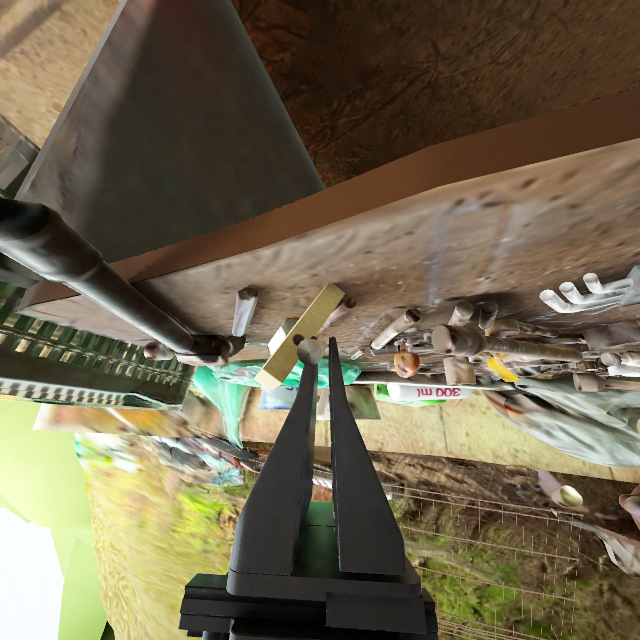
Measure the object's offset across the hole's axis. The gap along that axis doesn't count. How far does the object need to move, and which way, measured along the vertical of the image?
3.1 mm toward the top
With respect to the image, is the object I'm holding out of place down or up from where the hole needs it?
down
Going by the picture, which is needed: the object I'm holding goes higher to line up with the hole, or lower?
higher
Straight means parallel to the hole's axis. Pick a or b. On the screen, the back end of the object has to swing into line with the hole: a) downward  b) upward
b
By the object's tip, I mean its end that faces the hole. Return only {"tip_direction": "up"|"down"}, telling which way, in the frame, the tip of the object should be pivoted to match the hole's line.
{"tip_direction": "down"}
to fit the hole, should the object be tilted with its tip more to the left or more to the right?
left
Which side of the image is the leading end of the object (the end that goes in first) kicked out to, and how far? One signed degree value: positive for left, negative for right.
-22°
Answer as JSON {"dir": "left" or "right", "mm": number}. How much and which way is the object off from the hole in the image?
{"dir": "right", "mm": 12.9}
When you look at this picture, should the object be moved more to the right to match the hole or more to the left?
left
